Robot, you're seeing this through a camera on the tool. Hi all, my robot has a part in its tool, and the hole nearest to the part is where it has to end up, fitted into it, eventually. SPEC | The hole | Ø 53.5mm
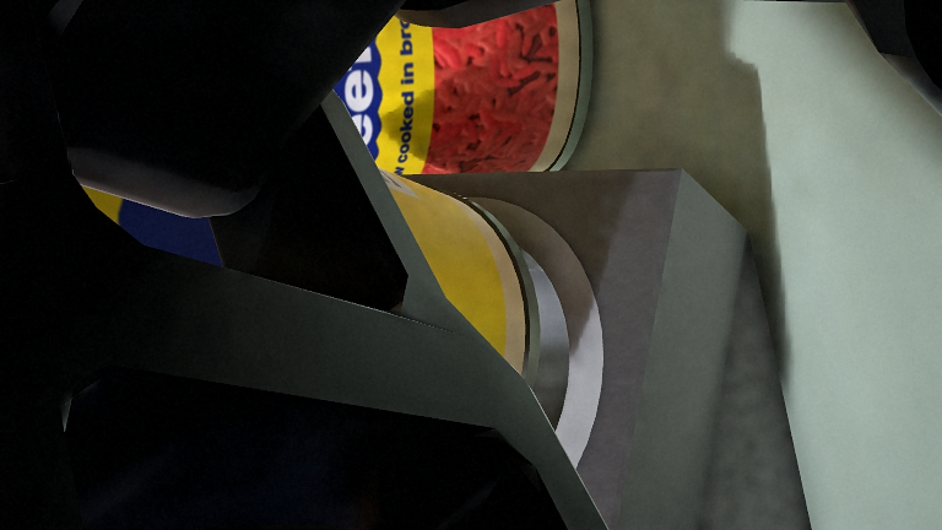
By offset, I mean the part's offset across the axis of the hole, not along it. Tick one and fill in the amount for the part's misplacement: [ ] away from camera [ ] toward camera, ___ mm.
Away from camera, 0.9 mm

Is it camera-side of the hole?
No.

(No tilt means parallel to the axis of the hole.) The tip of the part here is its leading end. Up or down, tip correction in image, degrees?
Down 7°

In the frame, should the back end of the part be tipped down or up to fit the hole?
up

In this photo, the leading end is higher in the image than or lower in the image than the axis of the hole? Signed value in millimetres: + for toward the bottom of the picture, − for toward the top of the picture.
-2.9

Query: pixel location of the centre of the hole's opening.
(428, 378)

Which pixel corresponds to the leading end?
(401, 348)

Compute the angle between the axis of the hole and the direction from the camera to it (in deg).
39 deg

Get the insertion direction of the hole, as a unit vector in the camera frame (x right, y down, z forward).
[0.56, 0.32, 0.77]

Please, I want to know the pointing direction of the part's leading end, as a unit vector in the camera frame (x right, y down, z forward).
[0.59, 0.19, 0.79]

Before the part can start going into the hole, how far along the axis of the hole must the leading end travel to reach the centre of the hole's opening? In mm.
8.2 mm

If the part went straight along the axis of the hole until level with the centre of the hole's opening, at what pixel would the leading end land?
(431, 361)

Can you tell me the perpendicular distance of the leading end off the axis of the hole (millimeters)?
3.0 mm
